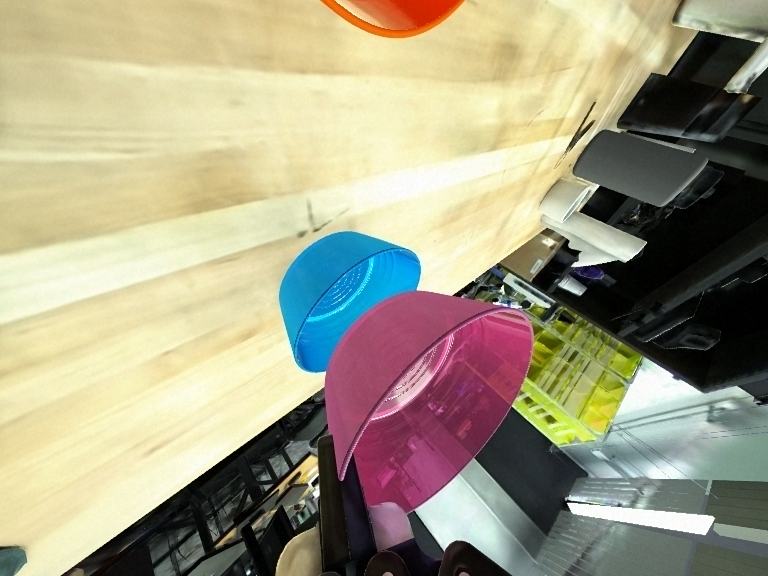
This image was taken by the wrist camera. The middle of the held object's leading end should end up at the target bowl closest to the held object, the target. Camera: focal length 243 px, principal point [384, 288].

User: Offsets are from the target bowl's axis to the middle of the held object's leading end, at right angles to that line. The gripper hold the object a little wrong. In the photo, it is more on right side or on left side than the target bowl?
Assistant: Left side

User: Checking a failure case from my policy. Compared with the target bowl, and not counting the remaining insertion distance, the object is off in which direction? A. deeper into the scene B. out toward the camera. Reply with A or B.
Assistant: B

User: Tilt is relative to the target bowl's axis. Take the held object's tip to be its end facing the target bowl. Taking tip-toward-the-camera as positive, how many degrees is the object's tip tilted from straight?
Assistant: -22 degrees

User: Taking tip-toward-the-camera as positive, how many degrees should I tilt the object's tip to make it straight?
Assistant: 22 degrees

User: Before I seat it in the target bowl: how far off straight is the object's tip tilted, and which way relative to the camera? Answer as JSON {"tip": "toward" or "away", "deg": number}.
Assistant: {"tip": "away", "deg": 22}
